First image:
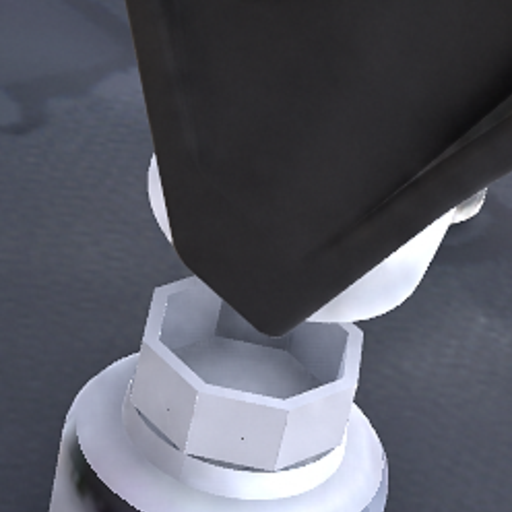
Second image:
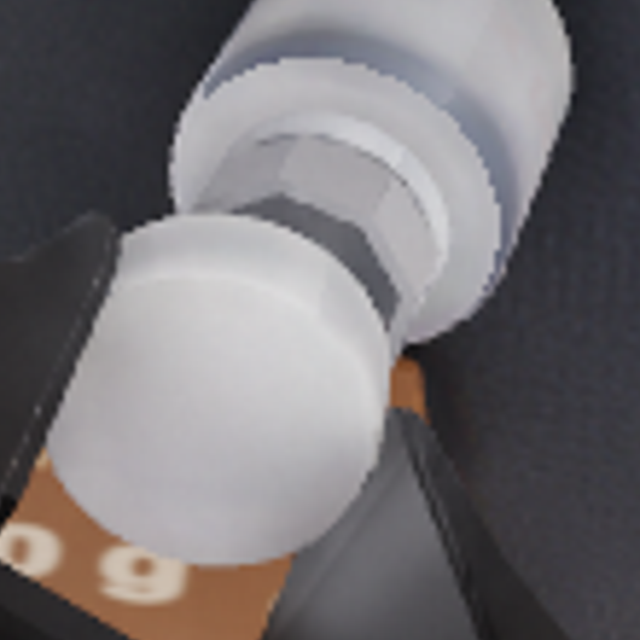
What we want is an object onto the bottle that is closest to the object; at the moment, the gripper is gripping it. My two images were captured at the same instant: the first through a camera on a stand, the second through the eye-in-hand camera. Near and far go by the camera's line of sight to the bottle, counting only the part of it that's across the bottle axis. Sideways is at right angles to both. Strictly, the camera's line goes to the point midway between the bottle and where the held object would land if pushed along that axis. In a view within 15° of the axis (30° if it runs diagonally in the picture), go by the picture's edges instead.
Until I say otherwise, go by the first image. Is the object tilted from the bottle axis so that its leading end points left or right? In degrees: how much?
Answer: 9 deg left
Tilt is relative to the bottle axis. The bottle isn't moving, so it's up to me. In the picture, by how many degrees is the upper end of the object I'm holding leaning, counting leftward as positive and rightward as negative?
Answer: -9°
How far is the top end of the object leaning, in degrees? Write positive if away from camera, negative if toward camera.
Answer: -8°
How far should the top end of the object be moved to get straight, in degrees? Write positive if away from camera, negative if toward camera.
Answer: +8°
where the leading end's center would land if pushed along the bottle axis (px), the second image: (269, 276)
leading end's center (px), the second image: (225, 354)
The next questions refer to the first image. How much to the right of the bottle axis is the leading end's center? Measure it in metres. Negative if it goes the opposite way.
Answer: +0.0003
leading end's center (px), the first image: (284, 225)
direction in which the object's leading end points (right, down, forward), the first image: [-0.39, 0.68, 0.63]
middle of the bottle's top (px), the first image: (255, 335)
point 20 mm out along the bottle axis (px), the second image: (215, 430)
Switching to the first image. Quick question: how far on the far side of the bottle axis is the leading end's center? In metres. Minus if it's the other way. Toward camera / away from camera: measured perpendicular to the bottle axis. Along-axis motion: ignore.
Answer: +0.0022
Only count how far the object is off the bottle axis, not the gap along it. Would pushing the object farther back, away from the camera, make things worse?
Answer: Yes
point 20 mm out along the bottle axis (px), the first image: (296, 162)
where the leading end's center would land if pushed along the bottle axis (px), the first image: (261, 323)
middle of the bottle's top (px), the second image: (292, 289)
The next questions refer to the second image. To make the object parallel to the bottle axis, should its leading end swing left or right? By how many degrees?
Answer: 7 deg right
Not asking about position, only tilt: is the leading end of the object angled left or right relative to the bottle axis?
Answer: left
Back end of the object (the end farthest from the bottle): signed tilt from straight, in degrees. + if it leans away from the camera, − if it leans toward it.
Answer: -9°
